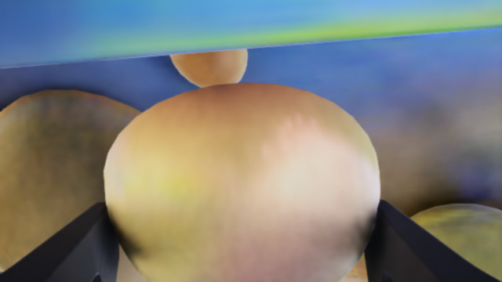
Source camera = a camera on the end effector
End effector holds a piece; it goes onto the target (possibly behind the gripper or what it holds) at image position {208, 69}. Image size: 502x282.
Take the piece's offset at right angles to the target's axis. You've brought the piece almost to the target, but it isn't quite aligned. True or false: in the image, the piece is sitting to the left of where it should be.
False

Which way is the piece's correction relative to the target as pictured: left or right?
Left

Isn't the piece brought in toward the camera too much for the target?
No

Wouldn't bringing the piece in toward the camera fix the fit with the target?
Yes

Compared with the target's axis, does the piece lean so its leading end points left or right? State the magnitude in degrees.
5 degrees right

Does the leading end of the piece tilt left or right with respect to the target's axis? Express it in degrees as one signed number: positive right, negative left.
5

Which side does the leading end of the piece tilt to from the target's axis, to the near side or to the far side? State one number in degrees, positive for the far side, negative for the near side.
-1
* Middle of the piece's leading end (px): (243, 186)
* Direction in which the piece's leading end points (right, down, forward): [-0.02, -0.71, 0.70]

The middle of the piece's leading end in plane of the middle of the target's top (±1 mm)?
No
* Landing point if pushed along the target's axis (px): (231, 93)
